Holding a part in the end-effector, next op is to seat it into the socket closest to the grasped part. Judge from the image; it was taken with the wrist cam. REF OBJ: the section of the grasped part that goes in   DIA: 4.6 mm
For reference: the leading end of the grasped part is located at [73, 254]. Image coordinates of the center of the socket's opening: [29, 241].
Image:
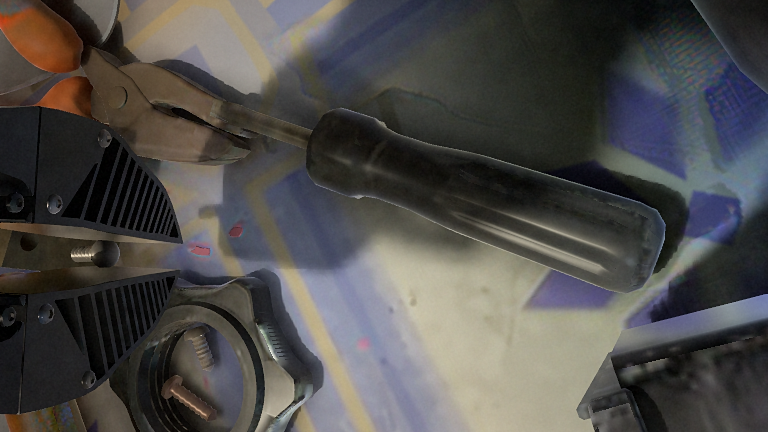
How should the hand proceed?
Swing the part's back end 11 degrees down in the image and 12 degrees farther from the camera, pivoting on its leading end. Shift the part 0.9 mm farther from the camera. Then push it straight in.
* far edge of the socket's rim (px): [38, 243]
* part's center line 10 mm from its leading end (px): [96, 253]
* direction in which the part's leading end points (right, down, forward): [-0.86, 0.05, 0.51]
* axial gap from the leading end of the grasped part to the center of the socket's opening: 19.2 mm
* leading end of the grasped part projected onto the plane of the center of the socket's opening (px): [27, 239]
